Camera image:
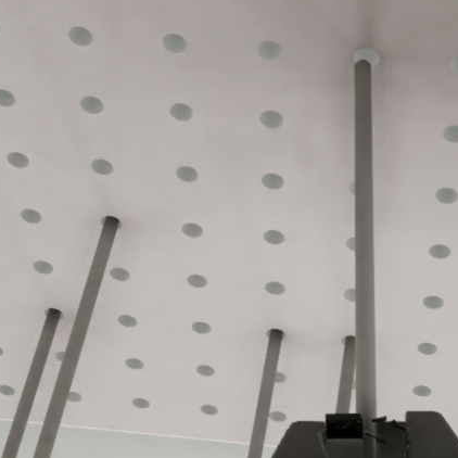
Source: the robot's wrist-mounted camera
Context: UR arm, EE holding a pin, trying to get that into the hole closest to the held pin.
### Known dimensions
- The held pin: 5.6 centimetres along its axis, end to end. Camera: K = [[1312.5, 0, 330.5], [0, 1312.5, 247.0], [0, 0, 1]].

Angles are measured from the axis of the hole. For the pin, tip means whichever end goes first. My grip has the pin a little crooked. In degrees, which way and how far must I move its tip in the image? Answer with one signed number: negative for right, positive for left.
-6.1°
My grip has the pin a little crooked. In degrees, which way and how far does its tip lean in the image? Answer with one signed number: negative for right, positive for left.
6.1°
